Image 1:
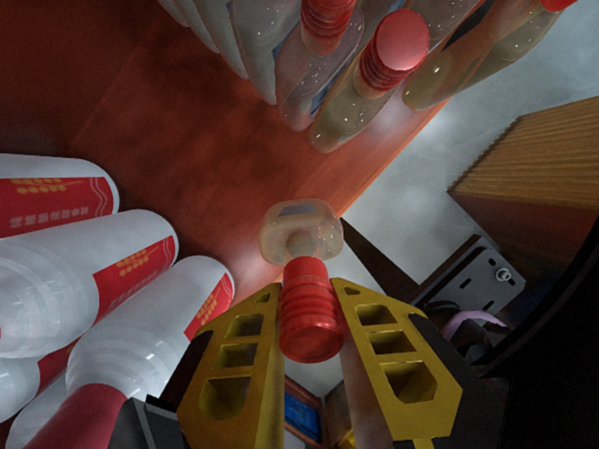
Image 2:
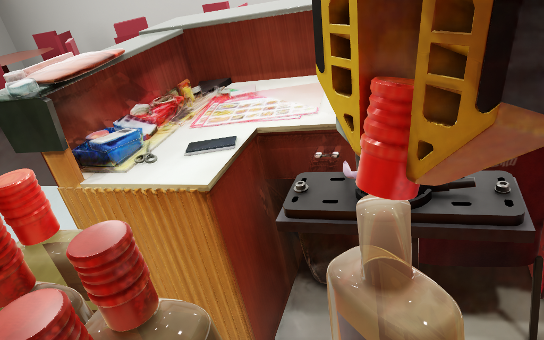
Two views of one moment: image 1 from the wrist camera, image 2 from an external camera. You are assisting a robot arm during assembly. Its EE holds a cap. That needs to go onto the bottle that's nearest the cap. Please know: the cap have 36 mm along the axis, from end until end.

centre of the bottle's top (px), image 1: (303, 264)
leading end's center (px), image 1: (305, 272)
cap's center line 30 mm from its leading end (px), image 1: (310, 329)
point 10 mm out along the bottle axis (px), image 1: (304, 272)
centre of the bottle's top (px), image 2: (382, 206)
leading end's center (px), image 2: (385, 188)
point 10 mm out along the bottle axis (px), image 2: (381, 181)
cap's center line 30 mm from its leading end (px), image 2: (404, 102)
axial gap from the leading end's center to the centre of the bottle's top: 0.0063 m
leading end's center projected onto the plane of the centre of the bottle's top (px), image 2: (386, 204)
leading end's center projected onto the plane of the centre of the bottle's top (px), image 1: (304, 267)
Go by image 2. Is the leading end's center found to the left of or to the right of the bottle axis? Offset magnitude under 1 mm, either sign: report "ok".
right
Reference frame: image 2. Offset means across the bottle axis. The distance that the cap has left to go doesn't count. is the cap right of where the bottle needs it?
yes
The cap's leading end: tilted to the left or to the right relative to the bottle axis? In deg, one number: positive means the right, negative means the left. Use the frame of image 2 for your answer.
-13.7
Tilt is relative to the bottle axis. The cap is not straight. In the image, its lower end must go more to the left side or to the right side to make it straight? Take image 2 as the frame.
right
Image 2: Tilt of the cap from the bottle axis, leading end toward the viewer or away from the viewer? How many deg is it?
toward, 11.6°
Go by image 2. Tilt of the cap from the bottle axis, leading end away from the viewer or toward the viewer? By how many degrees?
toward, 11.6°
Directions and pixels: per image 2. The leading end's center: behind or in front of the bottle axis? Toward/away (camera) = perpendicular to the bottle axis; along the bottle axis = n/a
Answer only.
behind
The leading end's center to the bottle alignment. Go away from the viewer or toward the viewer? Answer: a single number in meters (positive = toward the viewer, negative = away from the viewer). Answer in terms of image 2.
0.0013
